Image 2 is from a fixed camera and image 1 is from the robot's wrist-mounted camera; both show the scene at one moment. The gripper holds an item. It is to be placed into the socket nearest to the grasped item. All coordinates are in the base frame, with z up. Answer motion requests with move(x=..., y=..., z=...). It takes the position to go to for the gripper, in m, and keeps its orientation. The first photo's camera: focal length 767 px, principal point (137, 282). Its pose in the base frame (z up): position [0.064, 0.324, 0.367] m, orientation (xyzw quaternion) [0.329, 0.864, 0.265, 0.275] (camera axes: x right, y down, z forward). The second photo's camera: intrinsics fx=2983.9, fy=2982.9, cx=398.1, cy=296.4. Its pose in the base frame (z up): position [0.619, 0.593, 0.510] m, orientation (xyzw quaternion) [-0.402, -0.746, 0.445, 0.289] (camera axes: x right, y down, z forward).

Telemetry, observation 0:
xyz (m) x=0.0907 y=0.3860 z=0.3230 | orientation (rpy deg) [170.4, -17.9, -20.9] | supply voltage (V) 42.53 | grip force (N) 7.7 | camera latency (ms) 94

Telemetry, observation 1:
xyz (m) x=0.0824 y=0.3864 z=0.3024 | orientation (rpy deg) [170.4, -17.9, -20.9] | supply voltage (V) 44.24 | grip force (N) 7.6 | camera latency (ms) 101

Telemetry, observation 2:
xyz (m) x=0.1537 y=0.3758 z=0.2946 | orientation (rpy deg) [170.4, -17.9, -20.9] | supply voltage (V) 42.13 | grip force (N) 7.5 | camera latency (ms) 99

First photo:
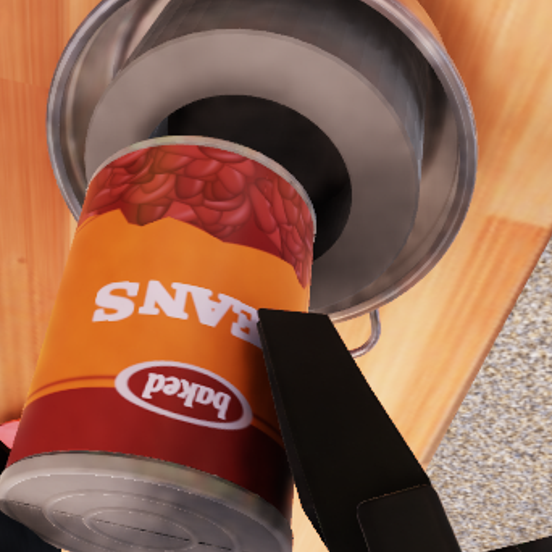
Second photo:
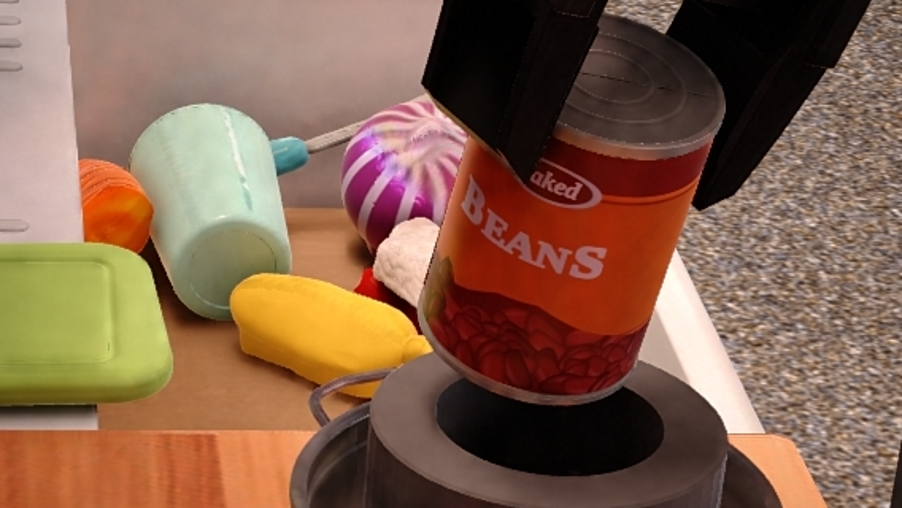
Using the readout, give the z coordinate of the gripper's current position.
0.2946 m

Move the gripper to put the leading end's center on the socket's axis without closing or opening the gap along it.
move(x=0.1535, y=0.3826, z=0.2946)

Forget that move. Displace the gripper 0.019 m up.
move(x=0.1537, y=0.3758, z=0.3136)
